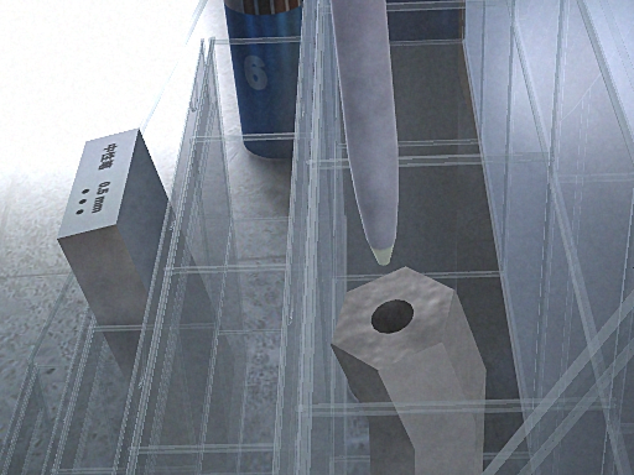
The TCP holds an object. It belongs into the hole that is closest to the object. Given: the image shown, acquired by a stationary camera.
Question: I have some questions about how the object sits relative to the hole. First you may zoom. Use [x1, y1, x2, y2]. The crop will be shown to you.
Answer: [230, 170, 470, 410]
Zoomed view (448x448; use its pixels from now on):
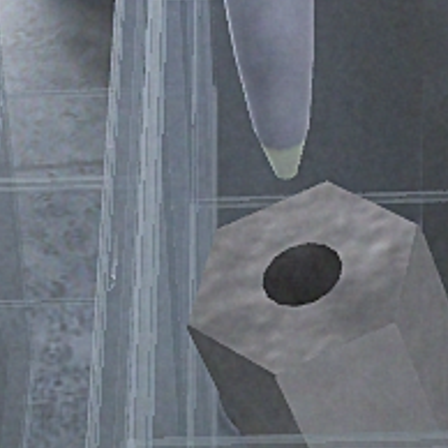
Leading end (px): [286, 172]
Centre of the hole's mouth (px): [302, 274]
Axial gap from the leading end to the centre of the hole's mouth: 13.0 mm
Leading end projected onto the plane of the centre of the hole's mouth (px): [316, 242]
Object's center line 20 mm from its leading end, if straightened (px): [236, 55]
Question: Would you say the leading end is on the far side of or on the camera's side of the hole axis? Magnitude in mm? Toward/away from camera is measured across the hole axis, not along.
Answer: Far side, 4.1 mm
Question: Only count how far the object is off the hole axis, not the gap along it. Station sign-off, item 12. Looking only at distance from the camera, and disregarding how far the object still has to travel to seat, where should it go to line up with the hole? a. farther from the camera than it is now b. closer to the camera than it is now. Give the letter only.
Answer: b
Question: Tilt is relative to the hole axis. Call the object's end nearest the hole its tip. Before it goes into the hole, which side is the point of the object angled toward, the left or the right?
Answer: It's angled toward the left.
